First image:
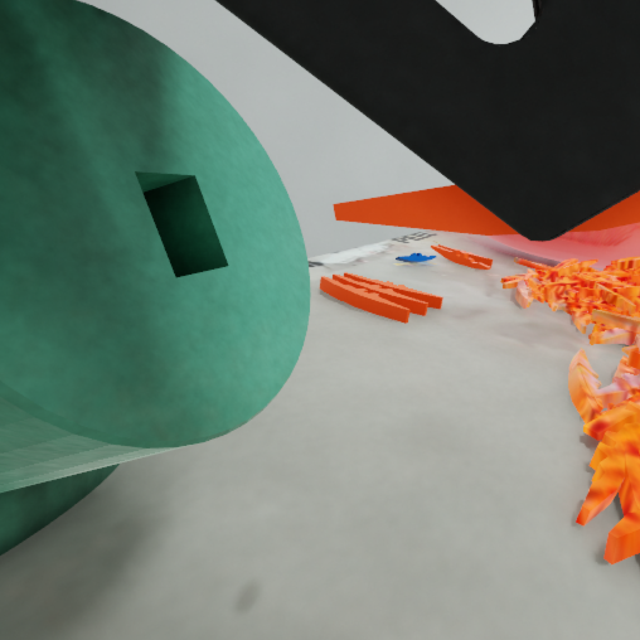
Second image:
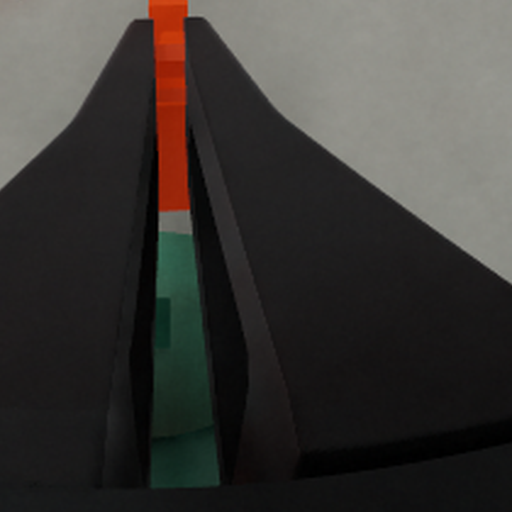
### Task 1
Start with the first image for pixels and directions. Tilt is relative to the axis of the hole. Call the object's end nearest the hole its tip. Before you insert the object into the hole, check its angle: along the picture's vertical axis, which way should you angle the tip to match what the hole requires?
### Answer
Down
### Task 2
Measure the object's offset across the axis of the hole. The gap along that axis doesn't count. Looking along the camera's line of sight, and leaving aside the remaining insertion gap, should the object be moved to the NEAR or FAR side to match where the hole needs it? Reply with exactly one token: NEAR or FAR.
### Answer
FAR
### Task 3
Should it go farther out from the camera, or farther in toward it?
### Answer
Farther out from the camera, 6 mm.
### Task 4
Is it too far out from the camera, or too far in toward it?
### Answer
Too far in toward the camera, 6 mm.
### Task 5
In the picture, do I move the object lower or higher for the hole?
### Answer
Move it higher in the picture.
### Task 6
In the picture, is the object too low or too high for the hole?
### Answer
It's too low in the picture.
